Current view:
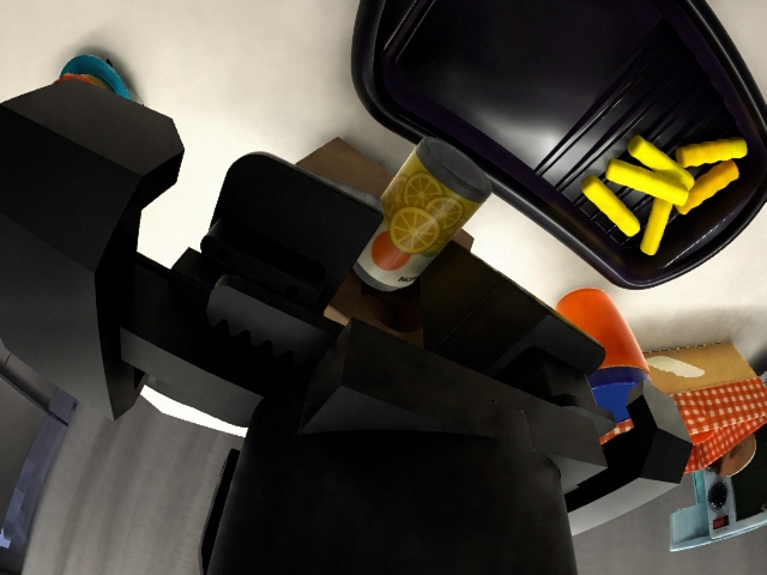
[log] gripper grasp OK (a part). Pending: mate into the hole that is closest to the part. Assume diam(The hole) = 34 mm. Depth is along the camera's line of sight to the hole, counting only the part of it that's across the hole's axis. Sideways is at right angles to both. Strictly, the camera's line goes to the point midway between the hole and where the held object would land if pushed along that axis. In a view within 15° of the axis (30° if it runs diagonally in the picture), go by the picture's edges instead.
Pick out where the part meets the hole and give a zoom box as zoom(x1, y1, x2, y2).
zoom(220, 150, 480, 410)
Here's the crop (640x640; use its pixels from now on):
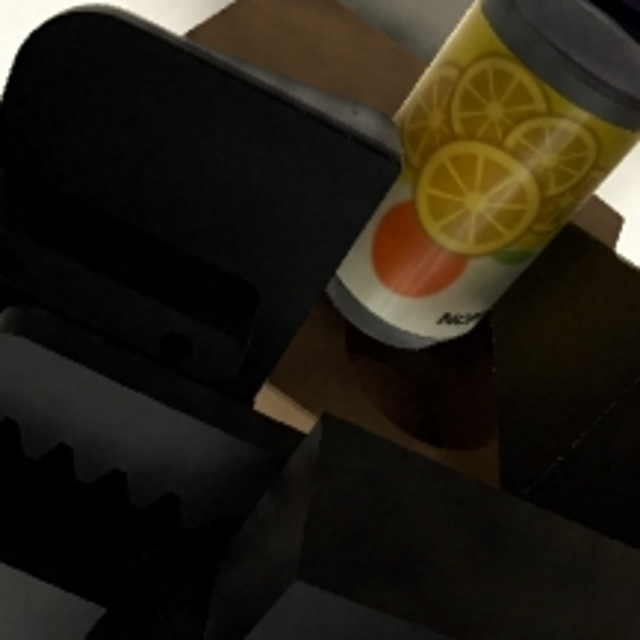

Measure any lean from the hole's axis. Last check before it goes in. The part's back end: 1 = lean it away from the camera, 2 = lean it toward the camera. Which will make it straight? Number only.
2

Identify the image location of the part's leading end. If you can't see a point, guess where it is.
x=385, y=290

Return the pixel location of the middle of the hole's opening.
x=436, y=359

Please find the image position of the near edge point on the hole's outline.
x=387, y=418

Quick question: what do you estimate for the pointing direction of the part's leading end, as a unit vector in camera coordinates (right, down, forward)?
[-0.50, 0.59, 0.63]

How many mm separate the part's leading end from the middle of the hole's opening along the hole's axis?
7 mm

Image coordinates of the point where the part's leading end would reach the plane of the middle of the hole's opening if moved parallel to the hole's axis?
x=364, y=315

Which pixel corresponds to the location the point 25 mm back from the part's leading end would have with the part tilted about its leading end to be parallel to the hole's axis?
x=469, y=189
